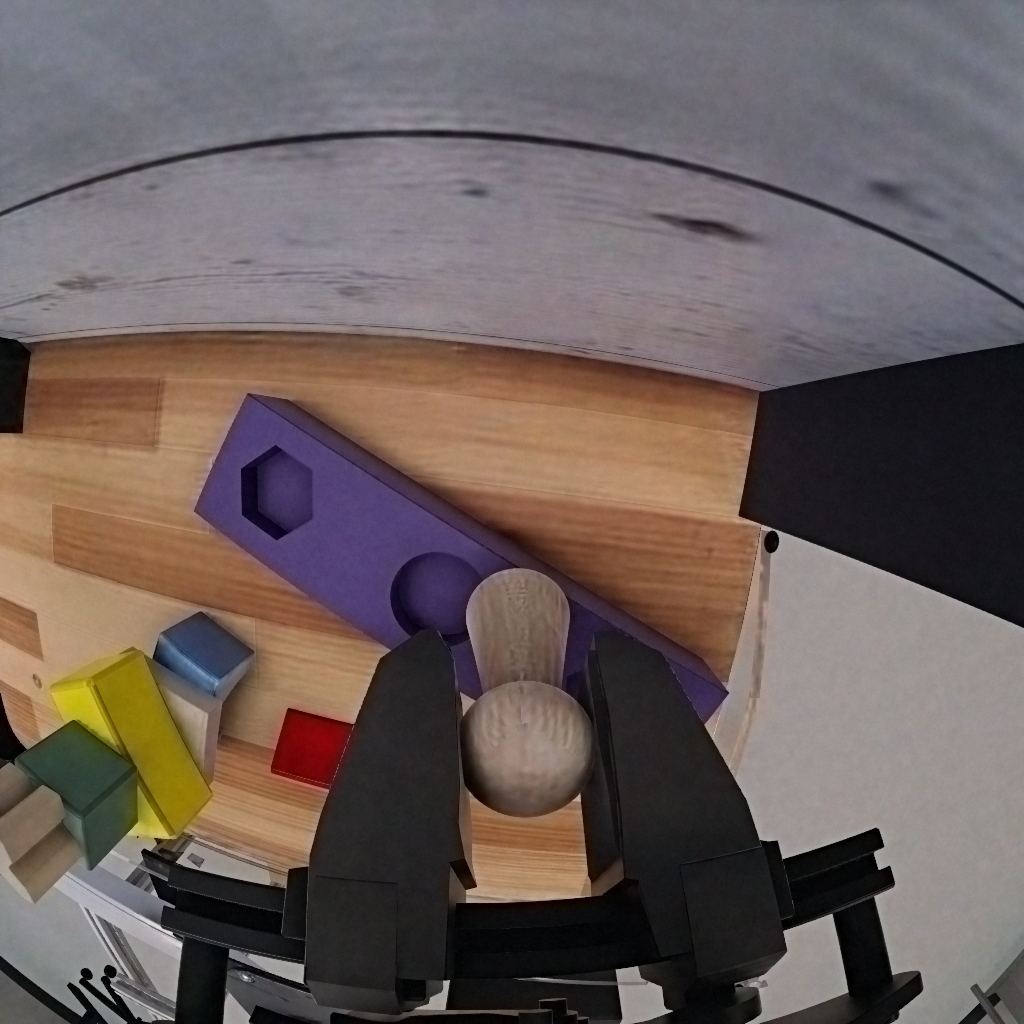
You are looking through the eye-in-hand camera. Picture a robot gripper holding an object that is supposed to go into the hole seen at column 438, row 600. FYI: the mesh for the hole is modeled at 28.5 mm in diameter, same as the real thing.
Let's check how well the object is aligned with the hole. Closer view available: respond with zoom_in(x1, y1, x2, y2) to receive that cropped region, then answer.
zoom_in(250, 400, 750, 900)
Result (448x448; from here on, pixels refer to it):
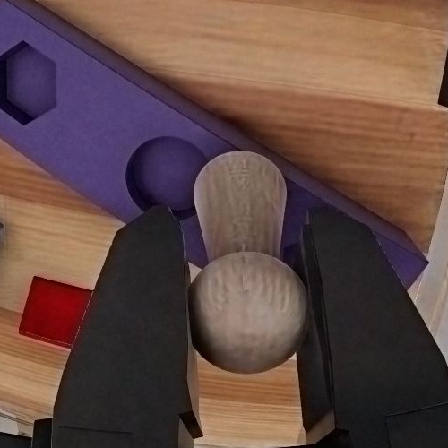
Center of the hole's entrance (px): [168, 179]
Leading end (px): [240, 193]
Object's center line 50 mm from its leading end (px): [247, 312]
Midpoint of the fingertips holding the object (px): [241, 244]
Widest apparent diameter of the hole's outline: 90 px
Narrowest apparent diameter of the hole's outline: 83 px
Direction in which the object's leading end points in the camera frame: [-0.01, -0.19, 0.98]
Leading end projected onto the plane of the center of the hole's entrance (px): [241, 167]
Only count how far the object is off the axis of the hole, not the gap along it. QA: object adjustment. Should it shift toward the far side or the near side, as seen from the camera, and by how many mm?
Far side, 11.7 mm
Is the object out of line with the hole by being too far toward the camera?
Yes
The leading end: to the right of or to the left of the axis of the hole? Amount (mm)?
Right, 20.4 mm
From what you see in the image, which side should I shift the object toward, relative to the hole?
The left
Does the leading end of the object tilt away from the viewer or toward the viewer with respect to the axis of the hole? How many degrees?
Toward, 3°
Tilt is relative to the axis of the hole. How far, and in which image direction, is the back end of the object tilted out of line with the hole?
4° to the right
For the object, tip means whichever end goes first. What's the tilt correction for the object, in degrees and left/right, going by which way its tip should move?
4° right
